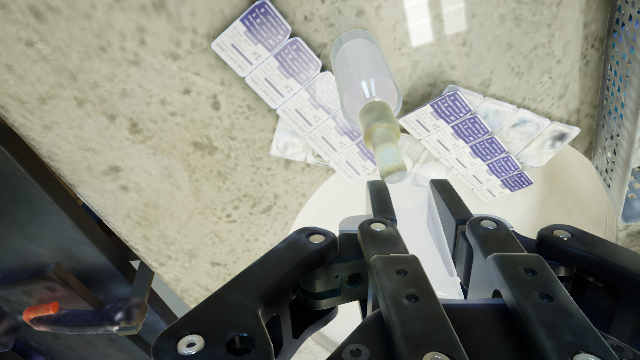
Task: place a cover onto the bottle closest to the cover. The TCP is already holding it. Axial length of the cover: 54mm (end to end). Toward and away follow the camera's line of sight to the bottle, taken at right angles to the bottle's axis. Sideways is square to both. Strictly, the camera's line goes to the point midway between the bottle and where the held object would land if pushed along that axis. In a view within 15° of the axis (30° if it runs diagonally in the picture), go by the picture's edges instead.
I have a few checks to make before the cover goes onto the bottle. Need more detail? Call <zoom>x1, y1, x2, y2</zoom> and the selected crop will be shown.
<zoom>310, 130, 450, 270</zoom>
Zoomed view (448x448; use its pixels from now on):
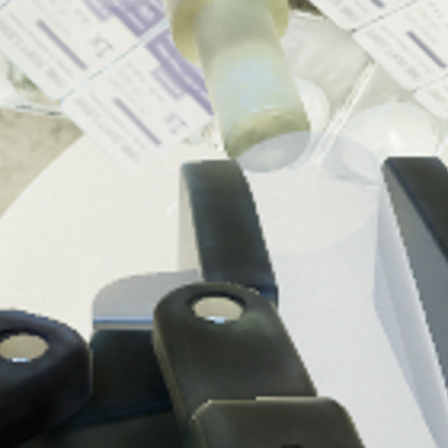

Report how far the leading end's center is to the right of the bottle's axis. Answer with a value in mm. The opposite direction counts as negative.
1.7

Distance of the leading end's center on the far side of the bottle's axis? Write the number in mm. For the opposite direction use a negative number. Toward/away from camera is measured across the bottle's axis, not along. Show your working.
Leading end at [299, 194], bottle at [269, 143]
Gap along the axis ≈ 12.9 mm
Pushed straight on, it lands at [278, 130]
Its miss has a component of 9.7 px nearer to the camera
Scale that way ≈ 5.55 px/mm
Offset = 9.7 / 5.55 = 1.7 mm
So: -1.7

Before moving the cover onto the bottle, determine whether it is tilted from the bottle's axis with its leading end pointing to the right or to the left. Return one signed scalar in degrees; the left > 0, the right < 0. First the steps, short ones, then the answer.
Leading end at [299, 194]
30 mm back along its center line: [344, 376]
If it were straight, that would be at [358, 374]
The difference has a component of 14.2 px to the left
At about 9.22 px/mm, that's 14.2 / 9.22 = 1.5 mm
Its rear end leans asin(1.5 / 30) = 3° that way, so its leading end points to the right
So: -3

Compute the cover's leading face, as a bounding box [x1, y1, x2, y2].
[215, 130, 384, 253]

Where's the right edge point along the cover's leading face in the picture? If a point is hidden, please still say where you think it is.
[382, 172]

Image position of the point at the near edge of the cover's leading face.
[280, 133]

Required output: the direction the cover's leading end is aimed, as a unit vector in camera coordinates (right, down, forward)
[-0.01, -0.65, 0.76]

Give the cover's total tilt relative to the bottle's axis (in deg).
3°
